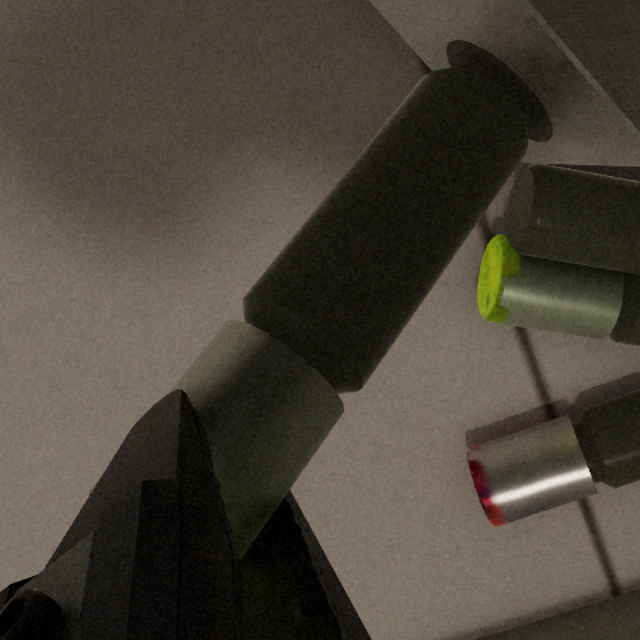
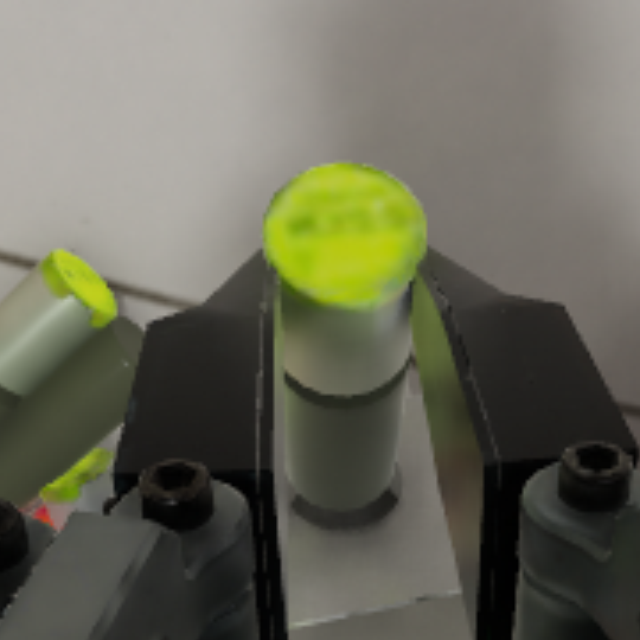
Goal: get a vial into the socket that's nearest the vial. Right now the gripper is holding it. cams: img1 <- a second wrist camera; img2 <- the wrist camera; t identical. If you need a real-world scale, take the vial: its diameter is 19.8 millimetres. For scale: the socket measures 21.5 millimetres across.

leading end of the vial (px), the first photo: x=477, y=110
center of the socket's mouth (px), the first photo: x=498, y=92
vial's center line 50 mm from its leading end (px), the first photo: x=287, y=363
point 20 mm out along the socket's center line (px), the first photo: x=410, y=183
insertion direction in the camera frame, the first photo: [0.69, -0.70, 0.18]
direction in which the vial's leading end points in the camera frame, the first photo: [0.56, -0.70, 0.44]
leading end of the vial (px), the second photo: x=340, y=462
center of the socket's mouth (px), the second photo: x=343, y=482
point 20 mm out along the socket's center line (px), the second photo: x=340, y=412
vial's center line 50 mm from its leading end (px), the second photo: x=342, y=335
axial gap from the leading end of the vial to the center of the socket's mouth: 3.9 mm
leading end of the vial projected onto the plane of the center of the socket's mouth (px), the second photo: x=340, y=475
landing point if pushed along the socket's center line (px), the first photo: x=494, y=93
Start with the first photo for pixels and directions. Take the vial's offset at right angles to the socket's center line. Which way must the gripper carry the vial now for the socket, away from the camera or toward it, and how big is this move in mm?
Toward the camera, 1.6 mm.
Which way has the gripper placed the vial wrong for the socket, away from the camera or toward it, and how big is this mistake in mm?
Away from the camera, 1.6 mm.
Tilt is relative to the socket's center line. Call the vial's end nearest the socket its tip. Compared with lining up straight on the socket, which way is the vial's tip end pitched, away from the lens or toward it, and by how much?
Away from the lens, 16°
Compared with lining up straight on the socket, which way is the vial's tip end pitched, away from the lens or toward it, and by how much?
Away from the lens, 16°
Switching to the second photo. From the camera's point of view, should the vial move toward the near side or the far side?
Toward the near side.
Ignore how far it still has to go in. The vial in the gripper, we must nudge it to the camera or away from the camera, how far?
To the camera, 1.6 mm.
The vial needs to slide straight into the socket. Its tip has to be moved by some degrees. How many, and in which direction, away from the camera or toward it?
17 degrees, toward the camera.
